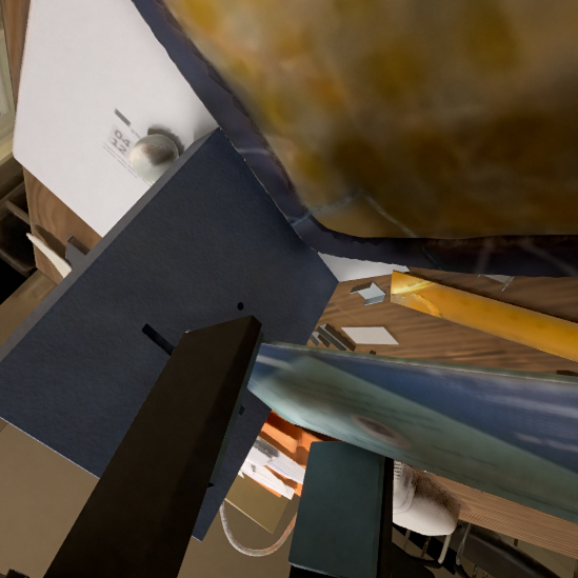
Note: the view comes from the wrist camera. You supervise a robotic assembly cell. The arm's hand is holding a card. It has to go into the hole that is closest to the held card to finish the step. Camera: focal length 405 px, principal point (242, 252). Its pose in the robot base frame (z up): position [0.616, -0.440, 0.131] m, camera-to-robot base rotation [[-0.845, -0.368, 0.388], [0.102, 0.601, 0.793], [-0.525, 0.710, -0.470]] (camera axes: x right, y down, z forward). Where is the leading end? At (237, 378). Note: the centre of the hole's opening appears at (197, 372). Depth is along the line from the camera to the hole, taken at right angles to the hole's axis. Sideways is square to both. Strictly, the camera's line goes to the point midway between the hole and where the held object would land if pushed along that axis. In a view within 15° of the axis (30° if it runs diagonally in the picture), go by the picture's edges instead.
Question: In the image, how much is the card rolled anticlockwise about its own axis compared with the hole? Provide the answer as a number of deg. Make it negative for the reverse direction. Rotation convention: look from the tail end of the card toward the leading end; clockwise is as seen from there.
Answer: 1
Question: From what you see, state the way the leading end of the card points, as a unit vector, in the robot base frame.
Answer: [0.77, 0.64, -0.01]
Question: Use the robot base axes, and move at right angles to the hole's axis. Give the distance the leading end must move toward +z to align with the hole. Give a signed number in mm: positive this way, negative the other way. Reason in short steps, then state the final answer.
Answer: Move toward the bottom of the picture ≈ 2.2 mm, along [-0.23, 0.29, 0.93]
Move away from the viewer ≈ -2.3 mm, along [-0.58, 0.73, -0.37]
z: 2.2 × 0.93 + -2.3 × -0.37 = 2.9 mm
=> 2.9
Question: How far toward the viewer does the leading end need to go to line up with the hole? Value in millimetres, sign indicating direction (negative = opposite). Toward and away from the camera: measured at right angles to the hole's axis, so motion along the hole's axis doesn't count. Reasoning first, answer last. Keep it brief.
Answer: Leading end at (237, 378), hole at (197, 372)
Gap along the axis ≈ 25.9 mm
Pushed straight in, it lands at (202, 369)
Its miss has a component of 4.4 px away from the viewer
Scale that way ≈ 1.94 px/mm
Offset = 4.4 / 1.94 = 2.3 mm
=> 2.3
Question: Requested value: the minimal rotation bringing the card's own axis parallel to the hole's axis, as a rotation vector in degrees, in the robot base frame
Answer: [0, 0, -1]
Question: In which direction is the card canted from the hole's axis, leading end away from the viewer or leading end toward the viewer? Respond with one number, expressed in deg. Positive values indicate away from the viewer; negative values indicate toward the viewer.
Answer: 1
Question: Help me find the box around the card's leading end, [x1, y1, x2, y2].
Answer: [185, 332, 282, 418]
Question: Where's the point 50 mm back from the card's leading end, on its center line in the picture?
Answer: (337, 405)
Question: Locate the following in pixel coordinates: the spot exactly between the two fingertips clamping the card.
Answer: (292, 396)
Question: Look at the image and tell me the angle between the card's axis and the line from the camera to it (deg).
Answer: 36°
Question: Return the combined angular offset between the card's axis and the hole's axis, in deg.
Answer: 1°
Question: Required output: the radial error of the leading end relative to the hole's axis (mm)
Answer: 3.1 mm
